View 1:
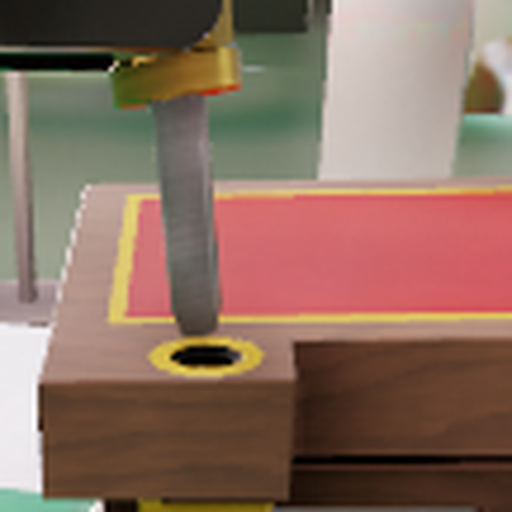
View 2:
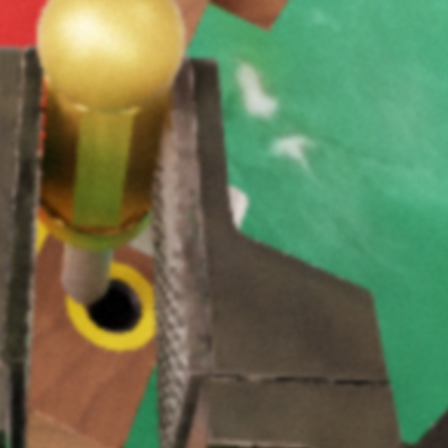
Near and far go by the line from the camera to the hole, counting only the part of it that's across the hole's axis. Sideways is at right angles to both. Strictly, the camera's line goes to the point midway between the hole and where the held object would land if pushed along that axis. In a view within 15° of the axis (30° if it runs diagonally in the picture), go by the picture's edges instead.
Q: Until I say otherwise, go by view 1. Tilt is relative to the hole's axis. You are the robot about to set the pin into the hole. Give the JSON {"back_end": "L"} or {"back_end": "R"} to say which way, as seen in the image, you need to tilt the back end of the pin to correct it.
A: {"back_end": "R"}
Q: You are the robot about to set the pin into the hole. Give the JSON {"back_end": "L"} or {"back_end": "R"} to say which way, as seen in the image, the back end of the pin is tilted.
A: {"back_end": "L"}
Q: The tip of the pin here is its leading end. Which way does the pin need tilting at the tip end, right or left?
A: Left
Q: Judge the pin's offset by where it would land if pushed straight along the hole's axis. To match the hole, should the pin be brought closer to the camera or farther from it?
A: Closer
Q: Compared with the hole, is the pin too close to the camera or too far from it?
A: Too far
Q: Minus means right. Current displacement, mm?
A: 0.9 mm
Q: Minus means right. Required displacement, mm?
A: -0.9 mm
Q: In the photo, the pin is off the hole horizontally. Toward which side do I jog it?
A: The right side
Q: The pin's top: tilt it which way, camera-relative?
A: Toward the camera.
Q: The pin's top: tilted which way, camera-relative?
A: Away from the camera.
